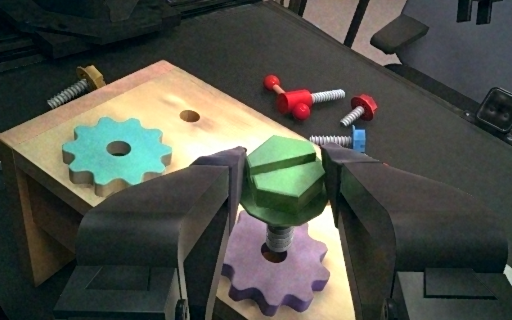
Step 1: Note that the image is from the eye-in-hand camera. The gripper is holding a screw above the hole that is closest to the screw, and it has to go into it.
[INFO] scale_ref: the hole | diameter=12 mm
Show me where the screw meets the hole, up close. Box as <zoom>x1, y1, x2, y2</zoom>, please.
<zoom>200, 150, 350, 300</zoom>
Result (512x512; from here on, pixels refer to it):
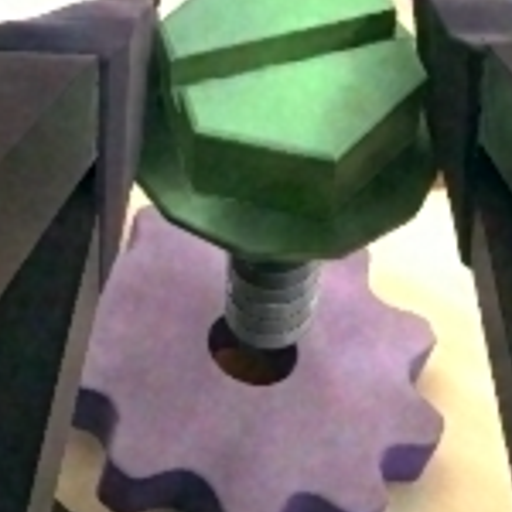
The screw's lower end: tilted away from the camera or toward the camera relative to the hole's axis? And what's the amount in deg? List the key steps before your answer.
Lower end at x=265, y=313
50 mm back along its center line: x=282, y=93
If it were straight, that would be at x=377, y=30
The difference has a component of 77.7 px toward the camera
At about 5.97 px/mm, that's 77.7 / 5.97 = 13.0 mm
Its tail end leans asin(13.0 / 50) = 15° that way, so its lower end points away from the camera
Final answer: away, 15°
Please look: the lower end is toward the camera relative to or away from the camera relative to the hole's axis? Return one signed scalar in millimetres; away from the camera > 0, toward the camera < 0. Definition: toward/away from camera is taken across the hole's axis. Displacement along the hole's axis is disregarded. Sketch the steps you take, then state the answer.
Lower end at x=265, y=313, hole at x=253, y=346
Gap along the axis ≈ 4.0 mm
Pushed straight in, it lands at x=258, y=332
Its miss has a component of 14.6 px away from the camera
Scale that way ≈ 5.93 px/mm
Offset = 14.6 / 5.93 = 2.5 mm
Final answer: 2.5
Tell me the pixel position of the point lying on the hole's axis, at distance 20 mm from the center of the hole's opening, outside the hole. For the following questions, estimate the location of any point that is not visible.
x=292, y=247
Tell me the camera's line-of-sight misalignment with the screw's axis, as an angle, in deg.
27°
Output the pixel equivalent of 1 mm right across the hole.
7.7
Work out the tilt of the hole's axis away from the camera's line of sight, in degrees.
40°
